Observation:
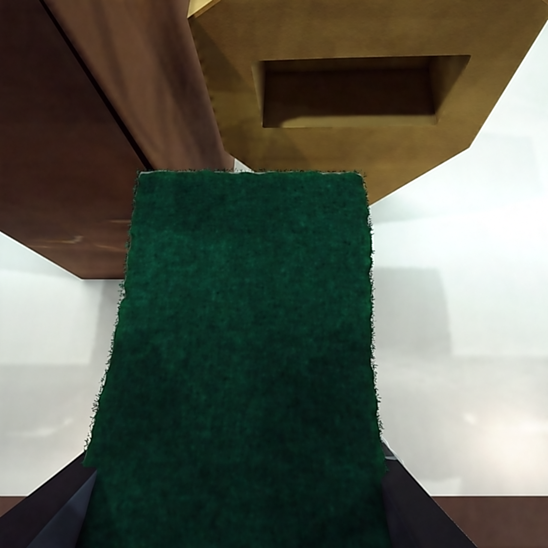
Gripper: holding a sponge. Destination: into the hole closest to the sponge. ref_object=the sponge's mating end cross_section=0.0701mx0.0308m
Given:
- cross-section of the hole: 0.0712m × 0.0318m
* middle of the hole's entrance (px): (352, 95)
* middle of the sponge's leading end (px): (253, 195)
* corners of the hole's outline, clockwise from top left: (250, 60), (471, 54), (438, 125), (260, 128)
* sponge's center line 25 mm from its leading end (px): (249, 262)
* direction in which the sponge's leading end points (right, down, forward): [0.02, -0.91, 0.41]
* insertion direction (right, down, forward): [0.04, -0.93, 0.35]
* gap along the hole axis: 41 mm
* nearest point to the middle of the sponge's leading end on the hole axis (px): (357, 193)
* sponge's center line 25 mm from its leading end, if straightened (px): (249, 264)
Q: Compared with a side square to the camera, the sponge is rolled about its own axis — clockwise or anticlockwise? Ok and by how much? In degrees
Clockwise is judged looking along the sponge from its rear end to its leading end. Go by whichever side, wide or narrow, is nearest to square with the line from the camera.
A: 6 deg anticlockwise
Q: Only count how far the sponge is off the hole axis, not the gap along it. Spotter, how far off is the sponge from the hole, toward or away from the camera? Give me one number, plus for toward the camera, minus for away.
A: -1 mm
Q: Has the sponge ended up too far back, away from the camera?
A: Yes
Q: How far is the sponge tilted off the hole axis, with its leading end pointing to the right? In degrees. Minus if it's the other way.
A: -1
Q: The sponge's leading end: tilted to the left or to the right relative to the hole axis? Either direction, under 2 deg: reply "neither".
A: neither
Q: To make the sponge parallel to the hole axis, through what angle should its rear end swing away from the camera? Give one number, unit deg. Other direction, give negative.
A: 4
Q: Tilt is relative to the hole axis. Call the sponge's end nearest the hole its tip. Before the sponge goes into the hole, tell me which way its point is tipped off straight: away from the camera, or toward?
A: Away
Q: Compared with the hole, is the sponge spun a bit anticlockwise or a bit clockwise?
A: clockwise
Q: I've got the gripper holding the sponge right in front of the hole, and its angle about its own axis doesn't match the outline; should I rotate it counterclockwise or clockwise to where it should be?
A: Rotate it 3° counterclockwise.
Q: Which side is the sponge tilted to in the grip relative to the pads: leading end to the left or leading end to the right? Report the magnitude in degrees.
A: 0 deg
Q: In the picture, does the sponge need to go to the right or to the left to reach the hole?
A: It needs to go to the right.
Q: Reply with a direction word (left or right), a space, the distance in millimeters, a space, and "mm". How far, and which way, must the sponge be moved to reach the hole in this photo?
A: right 34 mm
